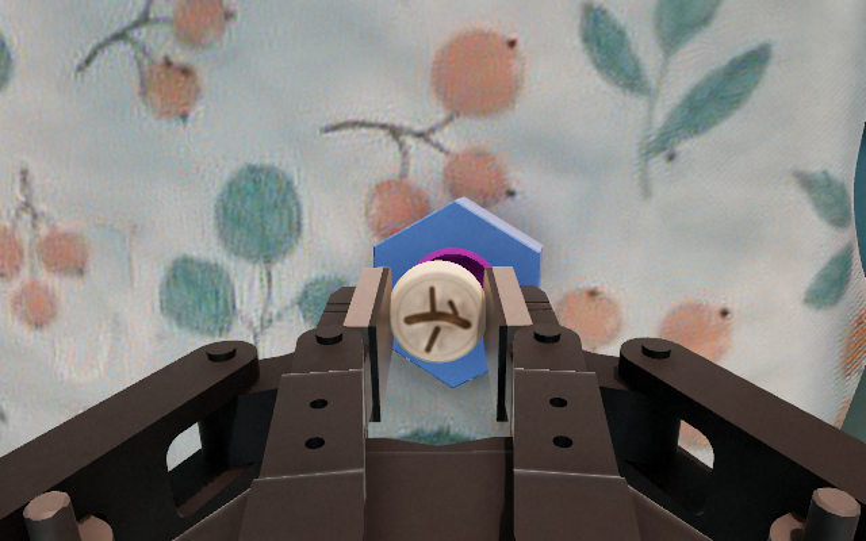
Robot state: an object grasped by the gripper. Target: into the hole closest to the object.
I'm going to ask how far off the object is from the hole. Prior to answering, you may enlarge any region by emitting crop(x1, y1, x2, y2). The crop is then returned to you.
crop(320, 200, 520, 400)
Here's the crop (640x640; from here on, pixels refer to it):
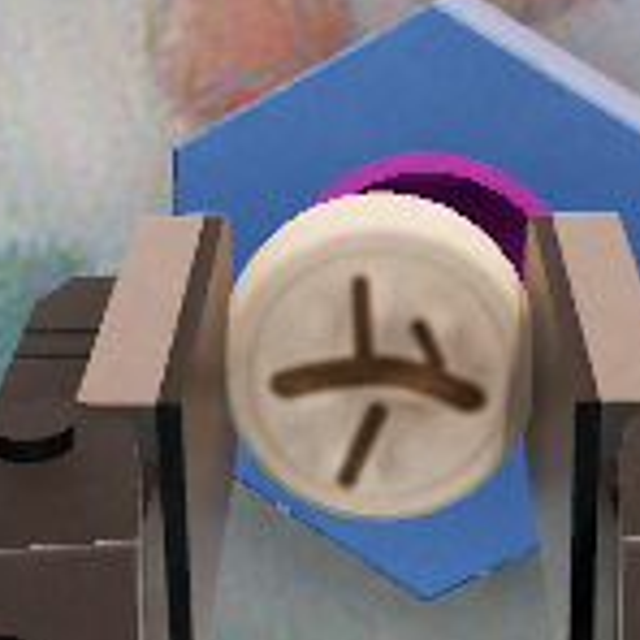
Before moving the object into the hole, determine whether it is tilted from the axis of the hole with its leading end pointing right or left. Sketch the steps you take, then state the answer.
Leading end at (379, 336)
10 mm back along its center line: (379, 376)
If it were straight, that would be at (353, 365)
The difference has a component of 25.1 px right
At about 12.76 px/mm, that's 25.1 / 12.76 = 2.0 mm
Its tail end leans asin(2.0 / 10) = 12° that way, so its leading end points left
Final answer: Left
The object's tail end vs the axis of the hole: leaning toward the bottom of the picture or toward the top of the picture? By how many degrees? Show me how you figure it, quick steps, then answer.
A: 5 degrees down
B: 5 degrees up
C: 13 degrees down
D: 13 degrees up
Leading end at (379, 336)
10 mm back along its center line: (379, 376)
If it were straight, that would be at (353, 365)
The difference has a component of 10.5 px toward the bottom of the picture
At about 12.67 px/mm, that's 10.5 / 12.67 = 0.8 mm
Its tail end leans asin(0.8 / 10) = 5° that way, so its leading end points toward the top of the picture
Final answer: A
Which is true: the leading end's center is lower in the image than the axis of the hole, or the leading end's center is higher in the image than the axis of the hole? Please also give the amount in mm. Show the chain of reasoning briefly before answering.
Leading end at (379, 336), hole at (429, 309)
Gap along the axis ≈ 26.8 mm
Pushed straight in, it lands at (436, 273)
Its miss has a component of 36.3 px toward the top of the picture
Scale that way ≈ 10.37 px/mm
Offset = 36.3 / 10.37 = 3.5 mm
Final answer: 3.5 mm higher
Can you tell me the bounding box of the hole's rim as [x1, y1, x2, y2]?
[294, 172, 567, 443]
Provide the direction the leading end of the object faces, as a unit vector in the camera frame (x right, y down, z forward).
[0.01, -0.25, 0.97]
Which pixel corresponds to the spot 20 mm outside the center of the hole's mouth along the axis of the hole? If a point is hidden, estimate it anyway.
(387, 358)
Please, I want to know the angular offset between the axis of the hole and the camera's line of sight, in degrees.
16
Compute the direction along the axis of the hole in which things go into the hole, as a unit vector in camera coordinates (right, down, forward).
[0.21, -0.17, 0.96]
